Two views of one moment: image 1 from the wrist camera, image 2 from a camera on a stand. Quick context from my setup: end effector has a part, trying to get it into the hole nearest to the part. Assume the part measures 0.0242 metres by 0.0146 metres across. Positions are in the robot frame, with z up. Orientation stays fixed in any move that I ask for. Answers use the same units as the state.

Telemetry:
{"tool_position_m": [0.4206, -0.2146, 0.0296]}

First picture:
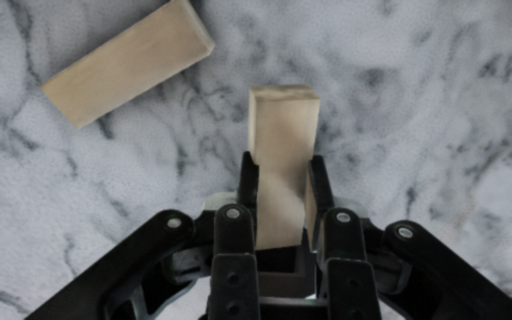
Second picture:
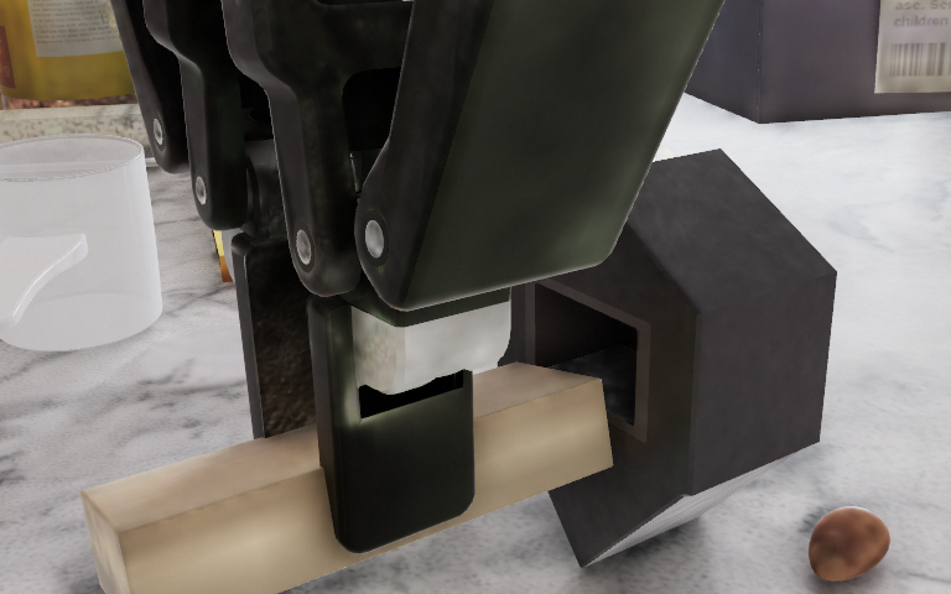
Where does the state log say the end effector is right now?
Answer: [0.4206, -0.2146, 0.0296]
